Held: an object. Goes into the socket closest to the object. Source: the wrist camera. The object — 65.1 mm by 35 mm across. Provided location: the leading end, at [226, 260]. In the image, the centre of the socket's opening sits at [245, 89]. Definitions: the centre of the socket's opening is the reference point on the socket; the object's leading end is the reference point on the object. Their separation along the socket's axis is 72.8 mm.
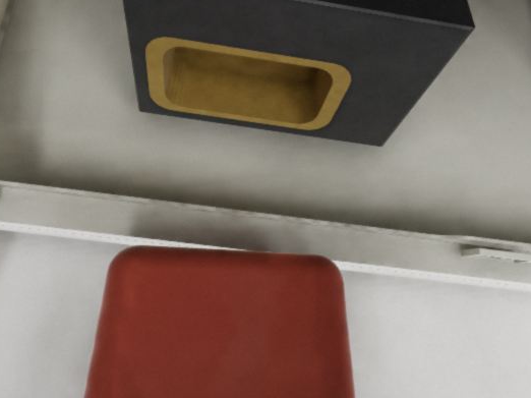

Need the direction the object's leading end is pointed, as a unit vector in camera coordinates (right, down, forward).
[0.01, -0.85, 0.52]
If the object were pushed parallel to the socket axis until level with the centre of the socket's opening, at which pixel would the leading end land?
[246, 80]
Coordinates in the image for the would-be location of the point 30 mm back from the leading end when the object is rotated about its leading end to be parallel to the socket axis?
[214, 371]
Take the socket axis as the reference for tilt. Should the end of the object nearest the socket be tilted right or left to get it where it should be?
right
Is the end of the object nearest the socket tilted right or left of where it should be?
left
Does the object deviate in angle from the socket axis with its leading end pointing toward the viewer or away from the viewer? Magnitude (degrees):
0.0 degrees
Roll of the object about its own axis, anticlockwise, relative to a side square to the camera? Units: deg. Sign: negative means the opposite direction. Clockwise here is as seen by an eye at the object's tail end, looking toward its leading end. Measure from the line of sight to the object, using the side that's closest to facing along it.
-4.1
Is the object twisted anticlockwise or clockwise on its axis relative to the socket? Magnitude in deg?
anticlockwise, 0.5 degrees
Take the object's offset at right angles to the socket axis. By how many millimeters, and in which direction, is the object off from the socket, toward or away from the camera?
5.4 mm toward the camera
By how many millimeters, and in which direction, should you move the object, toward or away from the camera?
5.4 mm away from the camera
